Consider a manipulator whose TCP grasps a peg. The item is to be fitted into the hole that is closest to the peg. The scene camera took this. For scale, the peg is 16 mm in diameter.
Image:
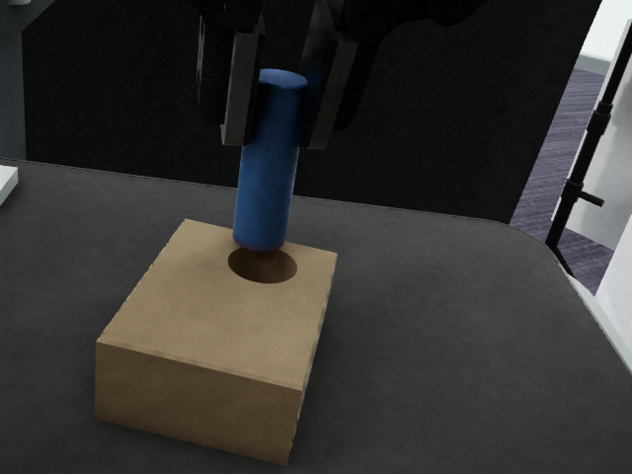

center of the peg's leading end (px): [258, 239]
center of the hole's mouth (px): [262, 263]
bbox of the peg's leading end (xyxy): [232, 226, 284, 252]
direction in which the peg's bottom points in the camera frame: [-0.15, 0.87, 0.46]
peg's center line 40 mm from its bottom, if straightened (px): [277, 114]
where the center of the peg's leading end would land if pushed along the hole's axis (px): [258, 241]
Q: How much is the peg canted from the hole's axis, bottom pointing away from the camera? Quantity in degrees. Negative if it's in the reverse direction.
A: -1
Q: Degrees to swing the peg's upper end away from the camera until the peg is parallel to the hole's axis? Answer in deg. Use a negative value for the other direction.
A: -1
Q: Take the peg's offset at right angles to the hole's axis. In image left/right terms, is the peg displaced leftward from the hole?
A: Yes
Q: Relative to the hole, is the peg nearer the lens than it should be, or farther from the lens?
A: Farther
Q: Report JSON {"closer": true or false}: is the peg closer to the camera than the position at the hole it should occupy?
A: {"closer": false}
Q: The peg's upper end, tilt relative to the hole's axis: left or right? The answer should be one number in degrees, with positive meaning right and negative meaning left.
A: -1
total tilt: 2 degrees
